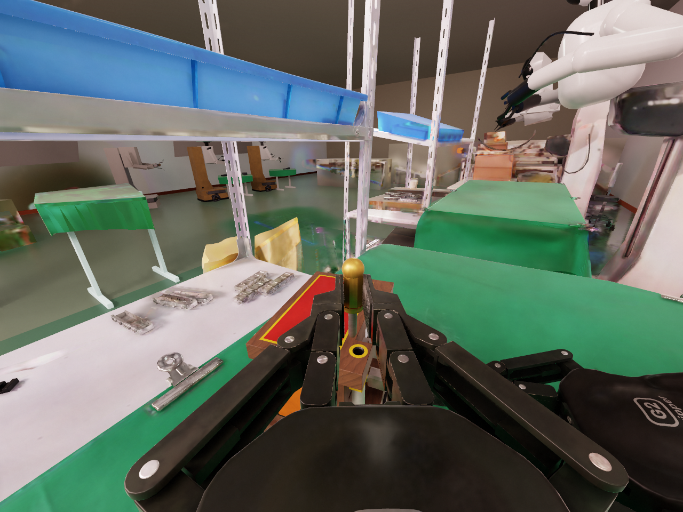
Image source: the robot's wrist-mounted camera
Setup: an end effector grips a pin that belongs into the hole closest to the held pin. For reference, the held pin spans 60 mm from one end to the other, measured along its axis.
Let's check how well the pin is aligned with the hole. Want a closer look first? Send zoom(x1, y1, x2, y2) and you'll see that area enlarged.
zoom(300, 270, 400, 370)
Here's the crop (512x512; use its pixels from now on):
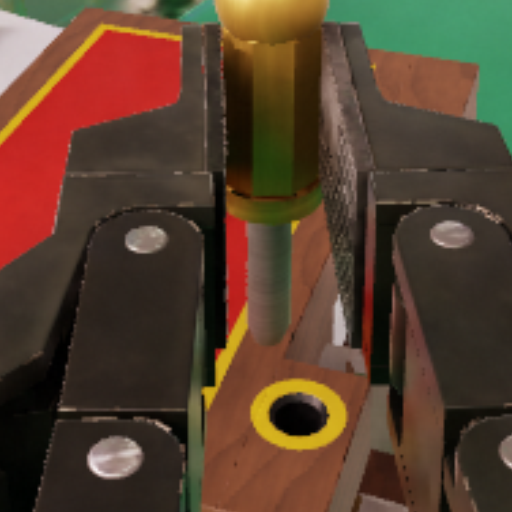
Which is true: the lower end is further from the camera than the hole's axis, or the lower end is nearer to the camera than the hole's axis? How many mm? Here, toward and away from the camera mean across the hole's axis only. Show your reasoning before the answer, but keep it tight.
Lower end at x=268, y=337, hole at x=298, y=413
Gap along the axis ≈ 8.1 mm
Pushed straight in, it lands at x=268, y=383
Its miss has a component of 29.2 px further from the camera
Scale that way ≈ 5.23 px/mm
Offset = 29.2 / 5.23 = 5.6 mm
Answer: Further, 5.6 mm
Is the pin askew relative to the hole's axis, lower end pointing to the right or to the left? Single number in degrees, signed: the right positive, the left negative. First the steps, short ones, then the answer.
Lower end at x=268, y=337
50 mm back along its center line: x=271, y=16
If it were straight, that would be at x=266, y=12
The difference has a component of 4.7 px to the right
At about 8.2 px/mm, that's 4.7 / 8.2 = 0.6 mm
Its tail end leans asin(0.6 / 50) = 1° that way, so its lower end points to the left
Answer: -1
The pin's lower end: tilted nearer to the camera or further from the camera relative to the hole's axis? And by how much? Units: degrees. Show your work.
If it were straight, the pin would be seen about 50° from end-on
It's seen about 48° from end-on
Its tail end leans 50 - 48 = 2° nearer to the camera, so its lower end points further from the camera
Answer: Further, 2 degrees
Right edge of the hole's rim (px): x=325, y=414
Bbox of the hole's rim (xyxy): [272, 394, 325, 433]
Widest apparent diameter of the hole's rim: 53 px
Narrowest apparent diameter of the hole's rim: 39 px
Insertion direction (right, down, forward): [0.02, 0.92, 0.39]
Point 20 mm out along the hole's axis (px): x=299, y=294
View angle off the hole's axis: 47 degrees
